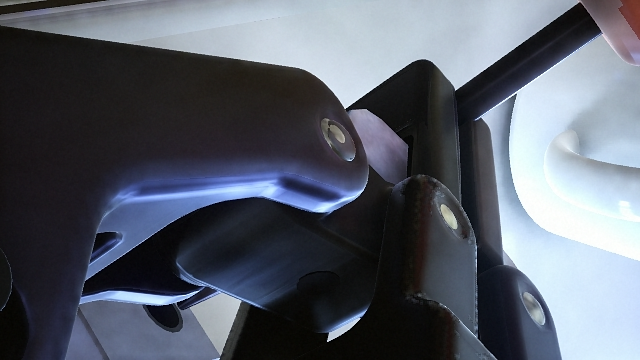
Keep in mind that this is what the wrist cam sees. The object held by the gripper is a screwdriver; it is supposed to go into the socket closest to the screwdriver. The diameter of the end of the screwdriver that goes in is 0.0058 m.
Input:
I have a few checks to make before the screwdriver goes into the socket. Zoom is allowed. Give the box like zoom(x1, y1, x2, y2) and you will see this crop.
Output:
zoom(140, 260, 240, 360)
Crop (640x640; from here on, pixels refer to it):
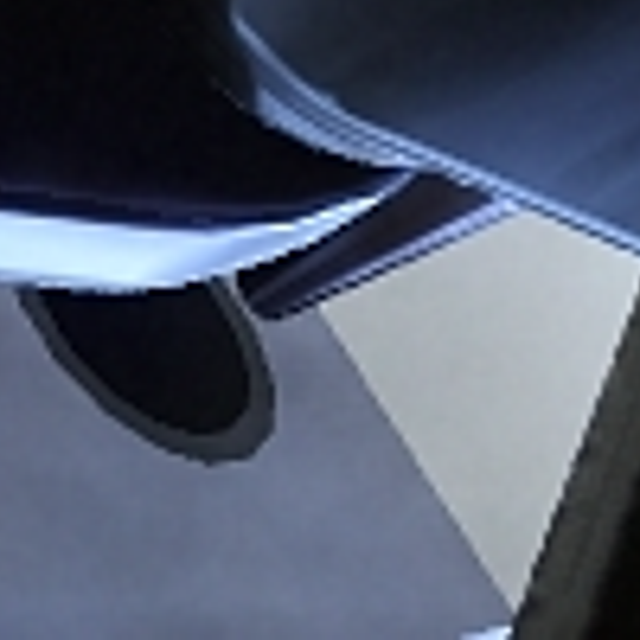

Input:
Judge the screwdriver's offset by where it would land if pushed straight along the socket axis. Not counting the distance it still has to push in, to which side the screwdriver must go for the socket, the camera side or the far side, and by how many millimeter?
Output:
To the camera side, 3.4 mm.

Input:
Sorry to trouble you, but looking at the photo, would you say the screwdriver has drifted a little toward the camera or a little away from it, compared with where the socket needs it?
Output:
away

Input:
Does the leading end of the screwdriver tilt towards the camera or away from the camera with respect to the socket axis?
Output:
away

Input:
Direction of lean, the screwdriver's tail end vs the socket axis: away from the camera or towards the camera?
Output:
towards

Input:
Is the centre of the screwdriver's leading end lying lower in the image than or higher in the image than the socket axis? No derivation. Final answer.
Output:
lower

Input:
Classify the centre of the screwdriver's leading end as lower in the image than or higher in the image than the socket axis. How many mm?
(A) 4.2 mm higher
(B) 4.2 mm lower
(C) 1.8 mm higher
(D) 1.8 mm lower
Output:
D

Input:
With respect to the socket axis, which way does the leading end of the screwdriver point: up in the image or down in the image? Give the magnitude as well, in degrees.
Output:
up, 5.8°

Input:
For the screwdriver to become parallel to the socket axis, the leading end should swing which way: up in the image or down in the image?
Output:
down
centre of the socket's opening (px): (141, 318)
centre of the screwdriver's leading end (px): (261, 292)
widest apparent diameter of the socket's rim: 285 px
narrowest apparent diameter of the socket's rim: 144 px
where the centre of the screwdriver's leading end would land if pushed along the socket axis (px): (226, 324)
